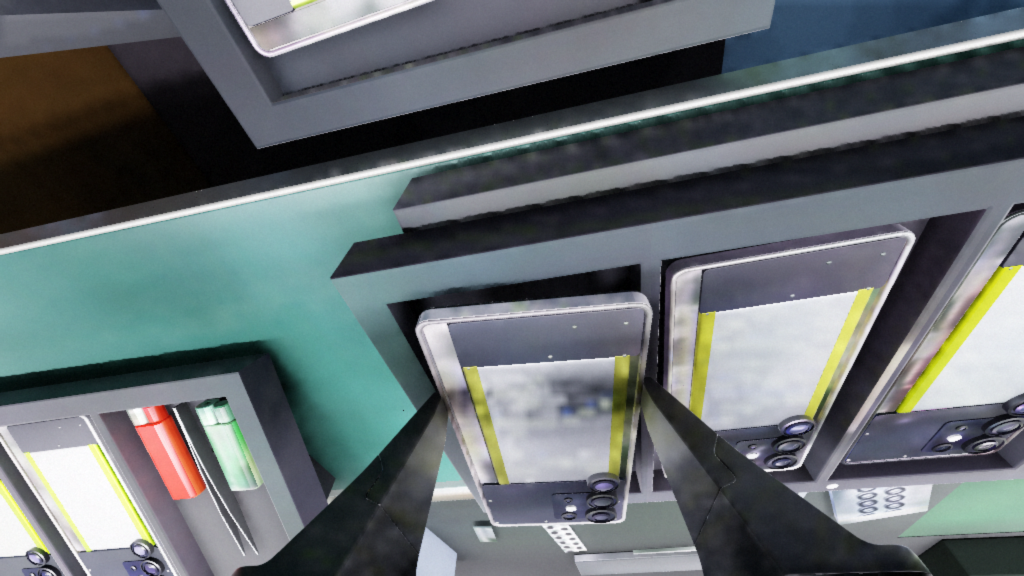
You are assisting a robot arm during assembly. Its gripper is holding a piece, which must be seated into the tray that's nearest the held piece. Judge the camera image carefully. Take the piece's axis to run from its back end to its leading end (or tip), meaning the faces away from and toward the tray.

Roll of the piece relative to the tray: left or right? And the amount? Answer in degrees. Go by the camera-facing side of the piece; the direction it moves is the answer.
5 deg right
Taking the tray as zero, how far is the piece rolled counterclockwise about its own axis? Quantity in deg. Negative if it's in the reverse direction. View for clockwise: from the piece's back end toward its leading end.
-5
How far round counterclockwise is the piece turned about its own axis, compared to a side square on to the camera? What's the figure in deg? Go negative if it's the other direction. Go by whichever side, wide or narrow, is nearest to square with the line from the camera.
2
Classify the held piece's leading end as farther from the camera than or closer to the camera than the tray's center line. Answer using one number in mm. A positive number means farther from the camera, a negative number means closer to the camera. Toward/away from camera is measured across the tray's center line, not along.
-3.8
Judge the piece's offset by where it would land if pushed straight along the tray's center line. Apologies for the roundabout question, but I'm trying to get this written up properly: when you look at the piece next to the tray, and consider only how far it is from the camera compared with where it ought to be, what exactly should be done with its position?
Move it farther from the camera
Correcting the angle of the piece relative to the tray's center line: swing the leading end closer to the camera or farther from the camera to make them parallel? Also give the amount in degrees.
1 deg closer
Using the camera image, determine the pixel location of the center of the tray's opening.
(546,423)
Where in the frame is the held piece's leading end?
(546,437)
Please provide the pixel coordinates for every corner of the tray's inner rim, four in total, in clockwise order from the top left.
(384,304), (641,263), (642,493), (498,502)
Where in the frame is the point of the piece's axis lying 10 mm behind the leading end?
(548,458)
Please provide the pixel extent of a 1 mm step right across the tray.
2.0
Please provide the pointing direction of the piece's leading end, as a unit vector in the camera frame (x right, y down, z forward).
[0.02, -0.60, 0.80]
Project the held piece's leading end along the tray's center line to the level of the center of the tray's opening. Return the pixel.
(545,418)
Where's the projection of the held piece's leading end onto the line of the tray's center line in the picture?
(547,441)
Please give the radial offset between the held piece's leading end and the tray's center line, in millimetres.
3.8
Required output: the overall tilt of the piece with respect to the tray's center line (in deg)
1
